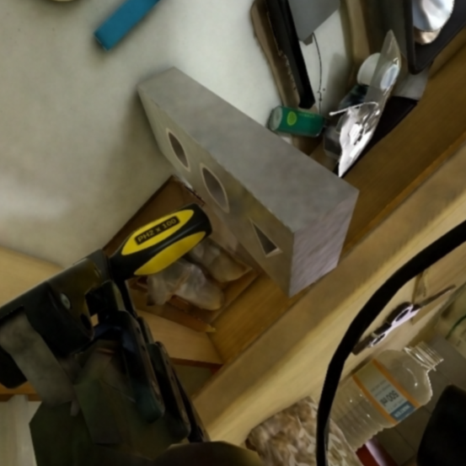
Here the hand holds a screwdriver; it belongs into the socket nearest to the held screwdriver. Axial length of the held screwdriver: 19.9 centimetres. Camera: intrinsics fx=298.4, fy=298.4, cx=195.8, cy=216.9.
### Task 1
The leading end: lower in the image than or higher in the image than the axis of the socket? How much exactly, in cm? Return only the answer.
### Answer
1.3 cm lower
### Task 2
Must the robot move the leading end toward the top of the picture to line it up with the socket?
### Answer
yes
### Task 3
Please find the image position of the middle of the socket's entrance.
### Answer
(214, 188)
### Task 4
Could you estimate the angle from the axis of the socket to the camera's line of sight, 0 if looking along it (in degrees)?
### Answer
74
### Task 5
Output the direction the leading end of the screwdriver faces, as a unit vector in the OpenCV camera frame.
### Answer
[0.85, -0.50, 0.16]
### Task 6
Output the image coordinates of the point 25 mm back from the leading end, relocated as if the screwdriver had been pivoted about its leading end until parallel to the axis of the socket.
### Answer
(173, 235)
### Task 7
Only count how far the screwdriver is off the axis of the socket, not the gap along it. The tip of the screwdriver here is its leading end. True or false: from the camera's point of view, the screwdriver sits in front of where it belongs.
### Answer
False
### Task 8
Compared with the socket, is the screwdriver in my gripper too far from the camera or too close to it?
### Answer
It's too far from the camera.
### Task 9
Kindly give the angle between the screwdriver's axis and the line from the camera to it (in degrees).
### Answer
79
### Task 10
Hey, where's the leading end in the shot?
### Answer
(205, 216)
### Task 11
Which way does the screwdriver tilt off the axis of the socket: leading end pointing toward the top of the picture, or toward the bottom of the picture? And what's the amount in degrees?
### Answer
0°
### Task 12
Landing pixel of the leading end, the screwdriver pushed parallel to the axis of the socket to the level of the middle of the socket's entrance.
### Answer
(221, 207)
